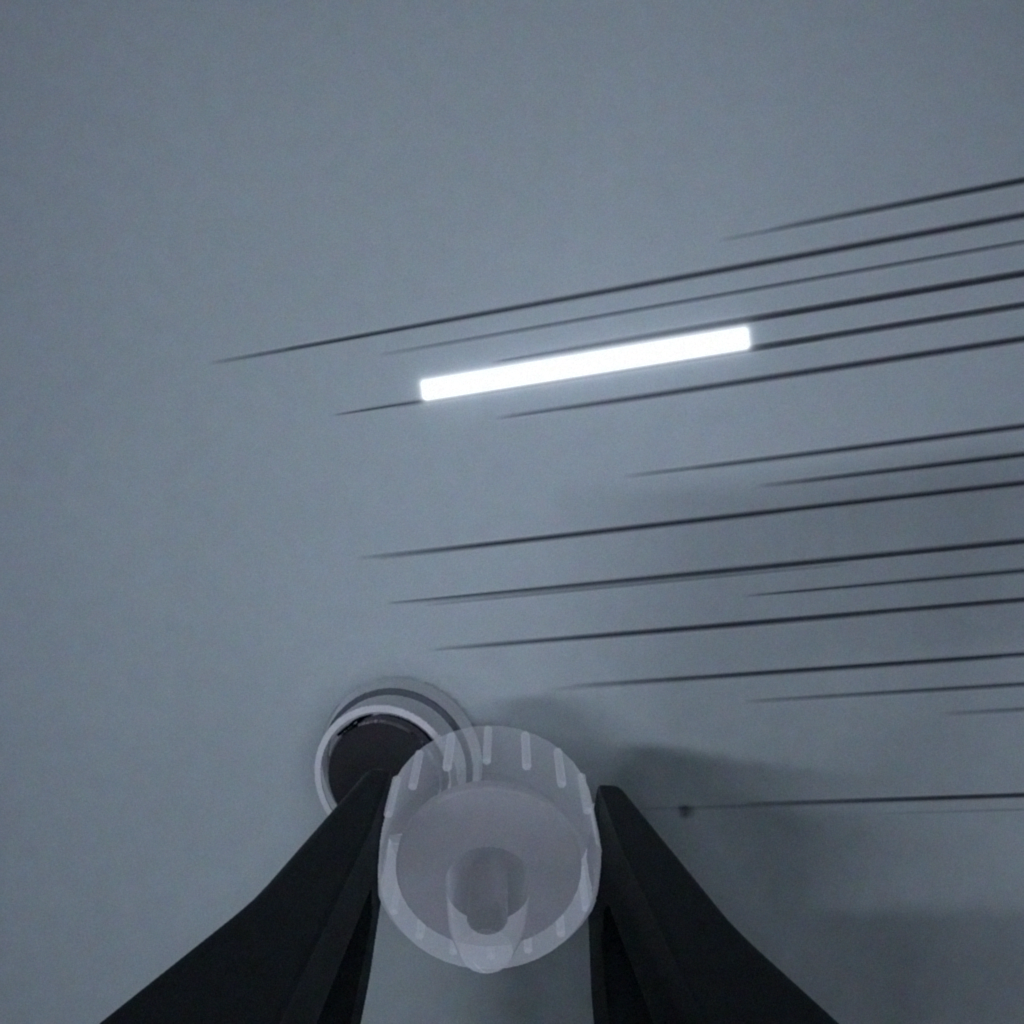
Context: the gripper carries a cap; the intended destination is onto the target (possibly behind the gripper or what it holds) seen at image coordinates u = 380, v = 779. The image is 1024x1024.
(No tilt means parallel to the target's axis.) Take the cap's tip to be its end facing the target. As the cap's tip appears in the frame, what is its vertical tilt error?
Tip tilted up
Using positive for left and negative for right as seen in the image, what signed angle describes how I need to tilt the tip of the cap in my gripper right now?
-12°
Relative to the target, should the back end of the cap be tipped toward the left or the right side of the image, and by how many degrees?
Toward the left side, 12 degrees
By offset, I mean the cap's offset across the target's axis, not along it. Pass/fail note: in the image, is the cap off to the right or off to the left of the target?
Off to the right
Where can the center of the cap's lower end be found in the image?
[490, 819]
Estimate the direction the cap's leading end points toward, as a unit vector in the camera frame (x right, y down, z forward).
[-0.01, -0.23, 0.97]
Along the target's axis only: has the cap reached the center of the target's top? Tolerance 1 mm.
No
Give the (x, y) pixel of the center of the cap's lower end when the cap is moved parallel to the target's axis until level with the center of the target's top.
[508, 781]
